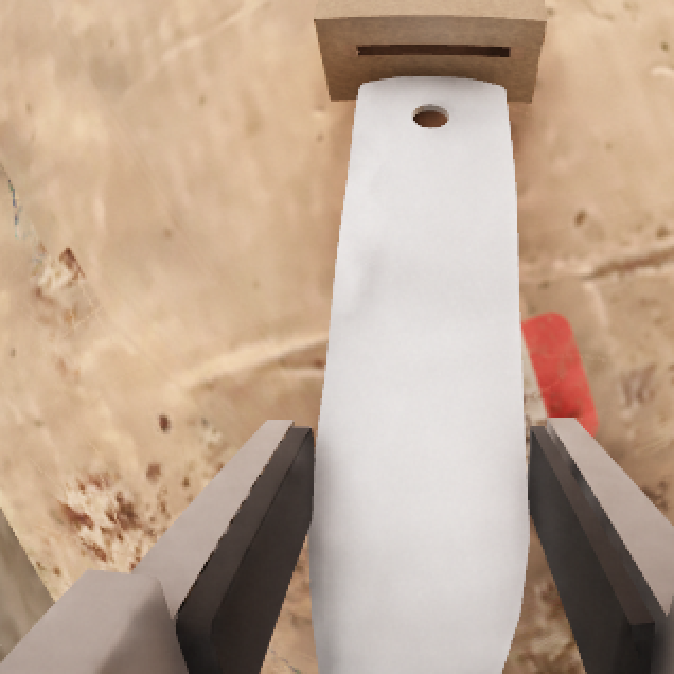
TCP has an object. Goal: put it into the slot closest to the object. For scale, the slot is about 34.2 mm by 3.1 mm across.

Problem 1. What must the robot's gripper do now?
Swing the object's tail end 6 degrees away from the camera, pivoting on its leading end. Move the object 6.8 mm toward the camera. Then slide it straight in.

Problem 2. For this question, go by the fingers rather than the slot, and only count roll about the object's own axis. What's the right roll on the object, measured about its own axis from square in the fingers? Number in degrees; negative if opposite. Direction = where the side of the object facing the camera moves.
0

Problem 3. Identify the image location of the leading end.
(434, 79)

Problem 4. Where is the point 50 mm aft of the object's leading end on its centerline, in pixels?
(427, 247)

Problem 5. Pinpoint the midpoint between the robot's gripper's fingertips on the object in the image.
(420, 463)

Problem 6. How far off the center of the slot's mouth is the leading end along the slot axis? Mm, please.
2.9 mm

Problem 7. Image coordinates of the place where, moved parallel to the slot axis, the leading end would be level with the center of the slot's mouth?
(434, 71)
